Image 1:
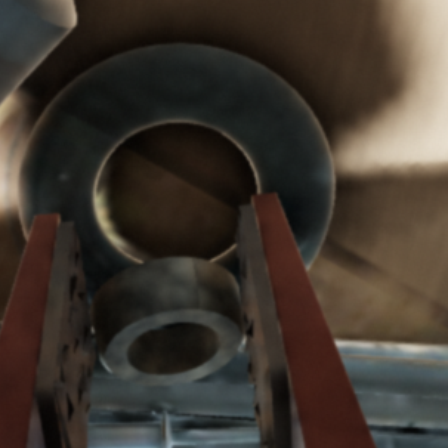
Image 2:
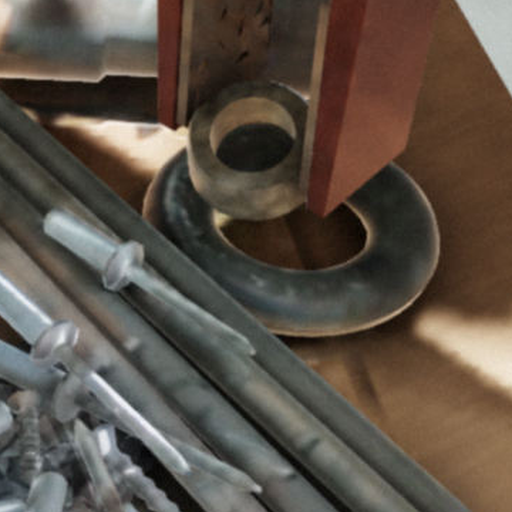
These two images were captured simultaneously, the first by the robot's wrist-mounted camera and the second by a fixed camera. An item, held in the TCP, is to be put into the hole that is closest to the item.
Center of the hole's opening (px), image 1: (178, 210)
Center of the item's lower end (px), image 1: (164, 303)
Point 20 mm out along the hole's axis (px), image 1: (184, 268)
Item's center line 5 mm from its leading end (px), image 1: (170, 330)
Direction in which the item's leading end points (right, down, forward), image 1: [-0.15, -0.76, 0.63]
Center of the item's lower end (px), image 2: (256, 158)
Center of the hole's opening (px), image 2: (295, 204)
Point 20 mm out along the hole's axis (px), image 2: (311, 113)
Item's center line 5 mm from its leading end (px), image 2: (254, 144)
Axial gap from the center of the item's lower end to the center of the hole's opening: 13 mm
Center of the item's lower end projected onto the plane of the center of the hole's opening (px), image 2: (247, 218)
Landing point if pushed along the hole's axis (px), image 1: (161, 262)

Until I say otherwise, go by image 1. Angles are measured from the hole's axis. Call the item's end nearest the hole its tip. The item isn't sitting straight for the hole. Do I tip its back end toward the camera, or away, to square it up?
Toward

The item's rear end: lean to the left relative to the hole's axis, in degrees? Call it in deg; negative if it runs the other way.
-5

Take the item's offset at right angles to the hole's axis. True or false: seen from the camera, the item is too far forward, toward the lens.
False

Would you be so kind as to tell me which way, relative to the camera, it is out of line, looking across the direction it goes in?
Away from the camera
